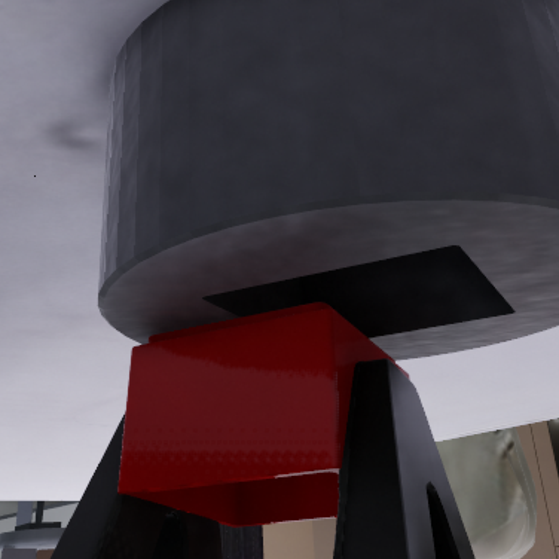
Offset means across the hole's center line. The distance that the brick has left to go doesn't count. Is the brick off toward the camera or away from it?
away

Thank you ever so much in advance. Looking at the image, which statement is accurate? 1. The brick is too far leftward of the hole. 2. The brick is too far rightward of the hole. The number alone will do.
1

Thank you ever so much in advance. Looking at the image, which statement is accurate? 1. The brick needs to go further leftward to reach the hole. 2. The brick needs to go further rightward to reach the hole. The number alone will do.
2

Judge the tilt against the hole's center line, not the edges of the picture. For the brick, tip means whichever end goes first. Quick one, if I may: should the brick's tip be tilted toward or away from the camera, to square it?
Toward

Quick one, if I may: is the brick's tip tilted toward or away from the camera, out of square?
Away

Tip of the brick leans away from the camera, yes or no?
Yes

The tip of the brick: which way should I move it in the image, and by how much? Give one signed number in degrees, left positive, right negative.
2°
